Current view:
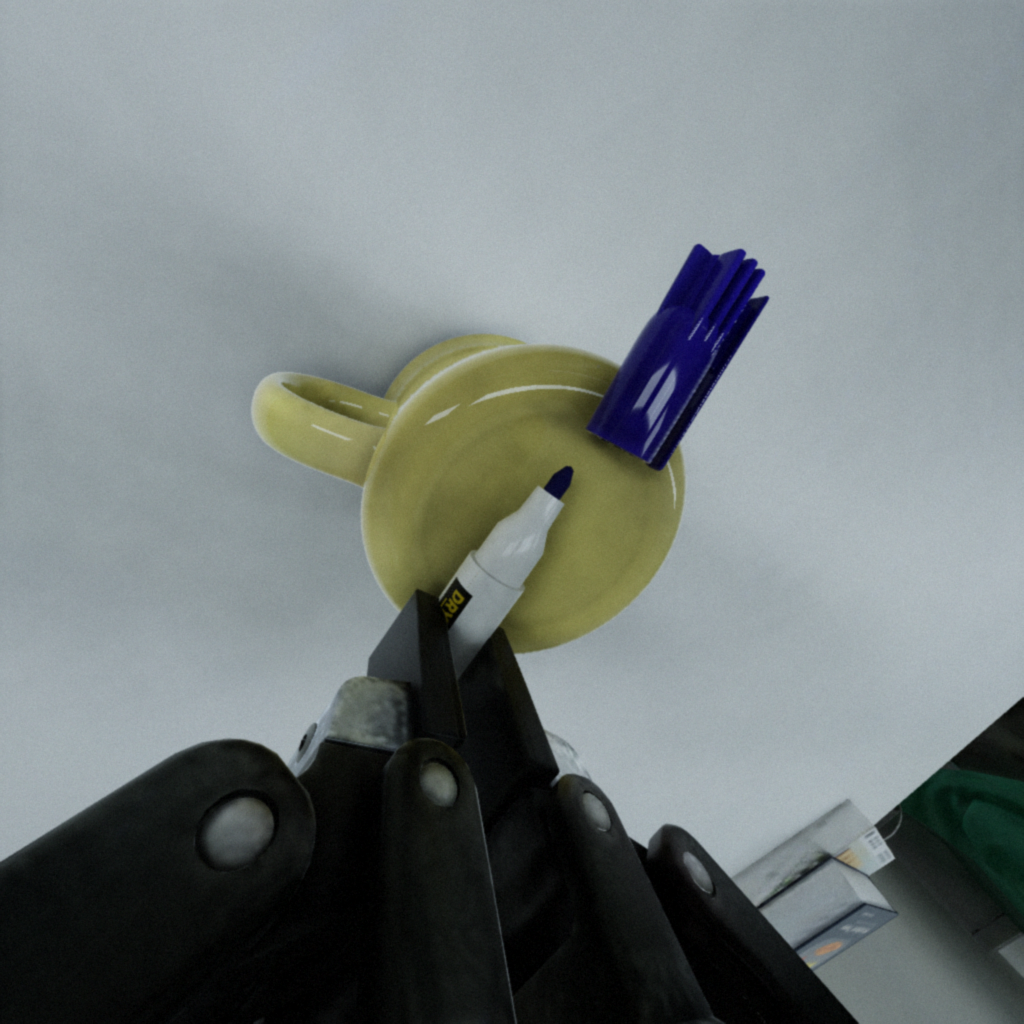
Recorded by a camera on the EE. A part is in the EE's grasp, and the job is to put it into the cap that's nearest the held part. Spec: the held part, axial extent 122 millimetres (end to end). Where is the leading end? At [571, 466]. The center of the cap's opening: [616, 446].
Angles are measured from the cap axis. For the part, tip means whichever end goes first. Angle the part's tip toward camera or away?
toward

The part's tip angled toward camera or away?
away

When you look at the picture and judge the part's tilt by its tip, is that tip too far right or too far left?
The tip is too far right.

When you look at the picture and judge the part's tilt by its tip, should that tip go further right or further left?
The tip should go further left.

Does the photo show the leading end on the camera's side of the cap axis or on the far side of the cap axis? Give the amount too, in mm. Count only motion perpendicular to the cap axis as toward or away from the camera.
Hard to tell from this view: probably between 16 mm to the camera's side and 6 mm to the far side. A closer look or another angle would help.

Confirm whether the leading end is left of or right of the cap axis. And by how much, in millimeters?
6 mm left

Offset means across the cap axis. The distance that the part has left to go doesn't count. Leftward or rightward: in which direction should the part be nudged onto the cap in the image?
Rightward
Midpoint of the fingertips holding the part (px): [439, 640]
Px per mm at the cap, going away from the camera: 0.2
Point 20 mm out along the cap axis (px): [570, 524]
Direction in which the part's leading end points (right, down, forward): [0.57, -0.81, -0.12]
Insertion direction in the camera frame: [0.46, -0.85, -0.28]
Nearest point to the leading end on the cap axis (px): [596, 479]
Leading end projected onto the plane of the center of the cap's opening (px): [590, 432]
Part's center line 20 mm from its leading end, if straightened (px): [528, 541]
